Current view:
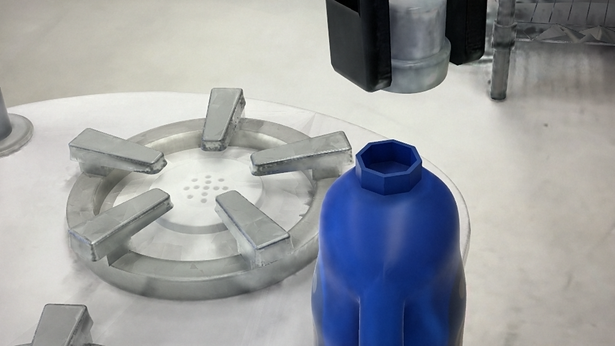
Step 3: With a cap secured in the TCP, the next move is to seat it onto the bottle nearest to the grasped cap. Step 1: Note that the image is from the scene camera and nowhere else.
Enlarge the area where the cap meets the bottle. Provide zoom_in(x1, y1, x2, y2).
zoom_in(250, 0, 570, 320)
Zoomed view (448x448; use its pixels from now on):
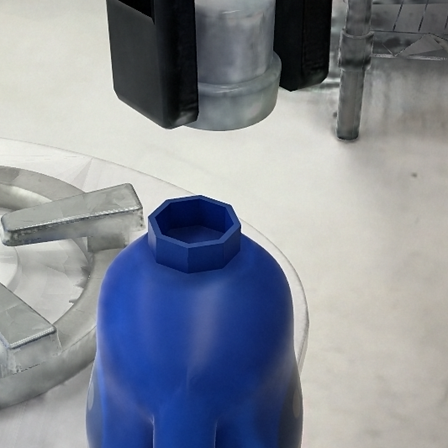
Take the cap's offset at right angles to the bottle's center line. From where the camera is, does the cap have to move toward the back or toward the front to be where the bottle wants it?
back
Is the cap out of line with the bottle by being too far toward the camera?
Yes
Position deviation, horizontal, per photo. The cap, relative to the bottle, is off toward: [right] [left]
Right
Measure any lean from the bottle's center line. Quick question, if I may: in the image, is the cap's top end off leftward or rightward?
It is off 4° rightward.
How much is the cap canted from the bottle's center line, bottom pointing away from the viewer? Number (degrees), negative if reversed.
5
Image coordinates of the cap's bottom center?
(211,96)
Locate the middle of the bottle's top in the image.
(194,220)
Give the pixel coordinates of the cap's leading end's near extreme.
(211,133)
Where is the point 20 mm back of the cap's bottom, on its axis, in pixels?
(221,4)
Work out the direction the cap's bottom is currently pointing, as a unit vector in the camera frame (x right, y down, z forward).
[-0.02, 0.76, 0.65]
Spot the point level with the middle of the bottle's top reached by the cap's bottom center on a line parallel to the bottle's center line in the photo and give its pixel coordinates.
(209,233)
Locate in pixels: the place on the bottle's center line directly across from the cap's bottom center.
(195,84)
